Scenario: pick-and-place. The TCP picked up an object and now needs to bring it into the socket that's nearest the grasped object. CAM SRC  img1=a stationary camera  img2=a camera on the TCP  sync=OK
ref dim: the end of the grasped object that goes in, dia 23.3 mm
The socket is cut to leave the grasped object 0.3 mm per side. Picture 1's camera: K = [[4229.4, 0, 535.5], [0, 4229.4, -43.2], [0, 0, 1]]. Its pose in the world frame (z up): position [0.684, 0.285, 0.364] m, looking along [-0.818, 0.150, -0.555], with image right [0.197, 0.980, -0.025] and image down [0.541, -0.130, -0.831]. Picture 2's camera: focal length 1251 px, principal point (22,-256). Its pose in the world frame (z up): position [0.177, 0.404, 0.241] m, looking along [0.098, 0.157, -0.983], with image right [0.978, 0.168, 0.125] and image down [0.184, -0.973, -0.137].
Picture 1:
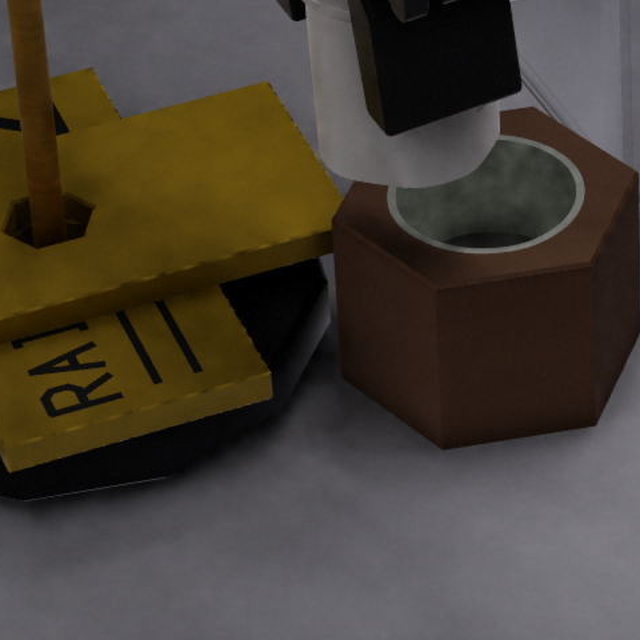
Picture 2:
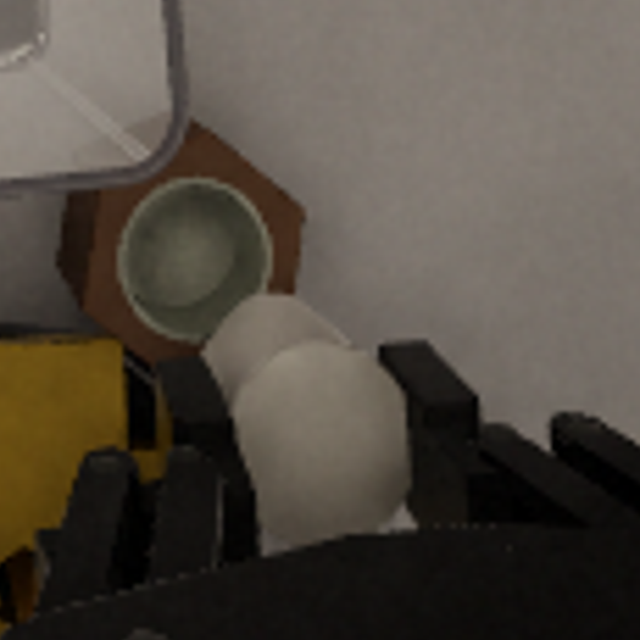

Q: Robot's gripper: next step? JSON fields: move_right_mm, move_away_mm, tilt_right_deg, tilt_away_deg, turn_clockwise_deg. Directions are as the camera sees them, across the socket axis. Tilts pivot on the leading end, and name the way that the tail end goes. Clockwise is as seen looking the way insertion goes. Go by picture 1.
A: {"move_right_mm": 9.5, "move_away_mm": 11.1, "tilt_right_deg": 2, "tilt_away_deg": -5, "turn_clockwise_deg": 0}
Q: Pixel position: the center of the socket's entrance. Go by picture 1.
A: (485,192)
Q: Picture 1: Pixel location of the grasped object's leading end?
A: (410,140)
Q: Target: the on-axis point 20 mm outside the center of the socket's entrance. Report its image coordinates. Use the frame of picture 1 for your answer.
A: (481,69)
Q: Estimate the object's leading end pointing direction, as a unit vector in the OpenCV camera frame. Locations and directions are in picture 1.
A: [0.06, 0.87, 0.49]
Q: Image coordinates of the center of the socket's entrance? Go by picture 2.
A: (195,259)
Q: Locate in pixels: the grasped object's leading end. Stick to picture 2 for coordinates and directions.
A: (274,374)
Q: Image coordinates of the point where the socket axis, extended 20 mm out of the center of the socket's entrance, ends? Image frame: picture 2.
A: (230,294)
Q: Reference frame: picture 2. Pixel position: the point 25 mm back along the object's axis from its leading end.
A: (319,442)
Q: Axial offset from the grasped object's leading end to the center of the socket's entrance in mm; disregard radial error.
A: 17 mm
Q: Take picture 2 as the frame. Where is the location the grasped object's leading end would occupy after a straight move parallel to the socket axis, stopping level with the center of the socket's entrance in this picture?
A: (241,336)
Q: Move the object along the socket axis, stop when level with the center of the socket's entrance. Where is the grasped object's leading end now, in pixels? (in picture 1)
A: (415,247)
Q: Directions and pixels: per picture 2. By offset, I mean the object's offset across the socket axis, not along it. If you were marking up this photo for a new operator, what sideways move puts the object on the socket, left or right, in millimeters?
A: Left, 7 mm
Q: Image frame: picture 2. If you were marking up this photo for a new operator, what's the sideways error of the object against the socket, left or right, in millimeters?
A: Right, 7 mm
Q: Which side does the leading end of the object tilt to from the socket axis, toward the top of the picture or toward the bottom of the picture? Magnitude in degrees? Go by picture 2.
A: 0°
